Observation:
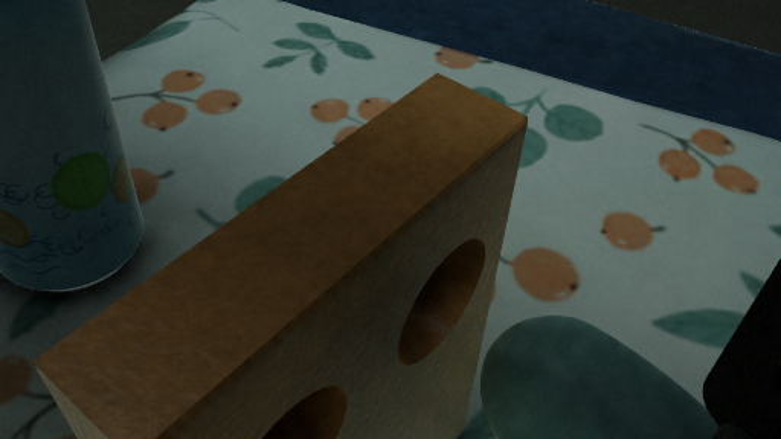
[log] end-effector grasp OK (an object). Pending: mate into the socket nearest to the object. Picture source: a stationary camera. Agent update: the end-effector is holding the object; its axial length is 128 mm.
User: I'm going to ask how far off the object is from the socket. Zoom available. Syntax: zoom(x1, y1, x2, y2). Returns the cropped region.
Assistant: zoom(340, 69, 710, 439)
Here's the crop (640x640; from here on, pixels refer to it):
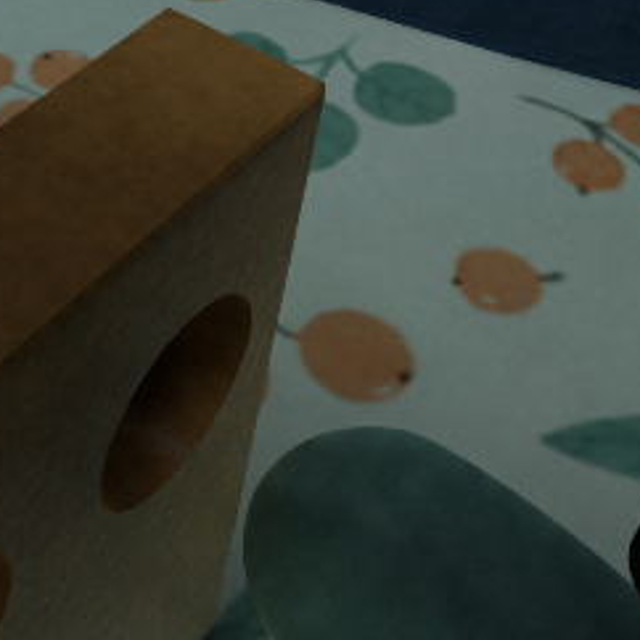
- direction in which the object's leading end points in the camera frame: [-0.70, -0.49, 0.53]
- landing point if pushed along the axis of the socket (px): (174, 417)
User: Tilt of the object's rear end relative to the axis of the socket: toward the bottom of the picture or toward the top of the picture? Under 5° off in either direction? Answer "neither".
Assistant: neither
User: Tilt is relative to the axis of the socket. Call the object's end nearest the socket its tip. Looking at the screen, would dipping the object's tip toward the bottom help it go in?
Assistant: Yes
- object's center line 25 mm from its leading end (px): (438, 606)
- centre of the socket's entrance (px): (179, 405)
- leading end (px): (269, 480)
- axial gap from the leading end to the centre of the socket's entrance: 14.8 mm
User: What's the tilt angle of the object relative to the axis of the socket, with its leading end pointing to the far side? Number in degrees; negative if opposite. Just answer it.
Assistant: 6
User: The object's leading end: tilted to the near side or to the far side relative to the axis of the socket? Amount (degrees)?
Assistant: far side, 6°
